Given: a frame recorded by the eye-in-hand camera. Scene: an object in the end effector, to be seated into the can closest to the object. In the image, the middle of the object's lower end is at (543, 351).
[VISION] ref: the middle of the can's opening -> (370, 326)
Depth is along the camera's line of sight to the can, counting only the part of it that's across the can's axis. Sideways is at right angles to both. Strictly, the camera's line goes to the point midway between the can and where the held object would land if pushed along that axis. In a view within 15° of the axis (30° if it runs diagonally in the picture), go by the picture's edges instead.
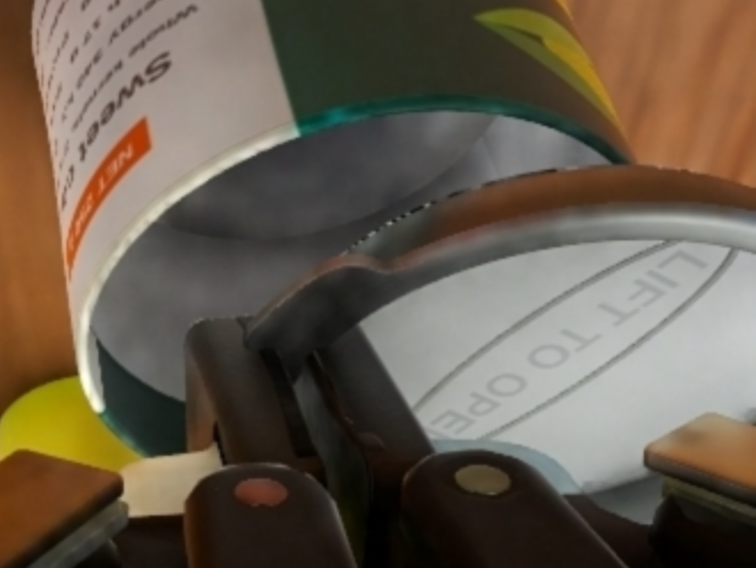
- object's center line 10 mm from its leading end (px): (559, 426)
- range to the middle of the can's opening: 18.4 cm
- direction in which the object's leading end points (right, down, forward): [0.02, -0.81, 0.59]
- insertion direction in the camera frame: [-0.09, -0.77, 0.63]
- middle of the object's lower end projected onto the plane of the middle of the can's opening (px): (529, 314)

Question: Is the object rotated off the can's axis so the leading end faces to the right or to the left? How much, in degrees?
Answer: right, 6.7°

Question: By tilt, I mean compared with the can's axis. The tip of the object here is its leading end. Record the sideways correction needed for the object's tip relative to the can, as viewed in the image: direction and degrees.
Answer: Left, 6.7°

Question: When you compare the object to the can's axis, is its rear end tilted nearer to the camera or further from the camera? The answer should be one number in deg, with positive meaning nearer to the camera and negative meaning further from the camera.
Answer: -0.5
